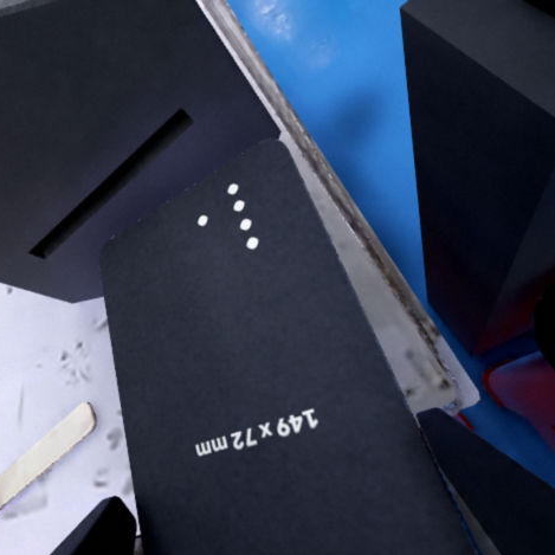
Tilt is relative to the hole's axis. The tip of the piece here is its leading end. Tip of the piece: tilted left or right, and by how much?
Right by 7°
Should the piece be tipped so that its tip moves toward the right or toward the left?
Its tip should move toward the left.
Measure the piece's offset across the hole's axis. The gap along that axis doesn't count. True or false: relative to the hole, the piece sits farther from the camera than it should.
False
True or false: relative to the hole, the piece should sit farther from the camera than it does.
True
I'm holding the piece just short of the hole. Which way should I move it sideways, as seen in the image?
Left.
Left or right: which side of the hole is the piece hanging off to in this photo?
right
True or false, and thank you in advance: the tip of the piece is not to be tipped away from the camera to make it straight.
False
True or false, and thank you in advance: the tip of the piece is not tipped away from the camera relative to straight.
True
